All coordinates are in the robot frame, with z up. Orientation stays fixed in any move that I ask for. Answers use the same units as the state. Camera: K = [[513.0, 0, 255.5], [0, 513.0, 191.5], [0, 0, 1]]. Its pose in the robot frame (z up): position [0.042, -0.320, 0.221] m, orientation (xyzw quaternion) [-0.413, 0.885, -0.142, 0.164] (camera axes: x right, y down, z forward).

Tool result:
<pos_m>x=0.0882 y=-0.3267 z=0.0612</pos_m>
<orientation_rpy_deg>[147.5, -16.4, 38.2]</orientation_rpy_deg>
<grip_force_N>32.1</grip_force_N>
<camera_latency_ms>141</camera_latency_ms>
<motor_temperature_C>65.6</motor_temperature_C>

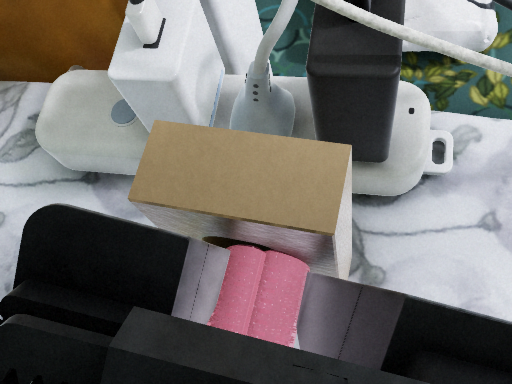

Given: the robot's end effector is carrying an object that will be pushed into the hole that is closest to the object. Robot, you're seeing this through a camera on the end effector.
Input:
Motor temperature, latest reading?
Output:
65.6 C

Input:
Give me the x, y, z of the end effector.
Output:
x=0.0882 y=-0.3267 z=0.0612
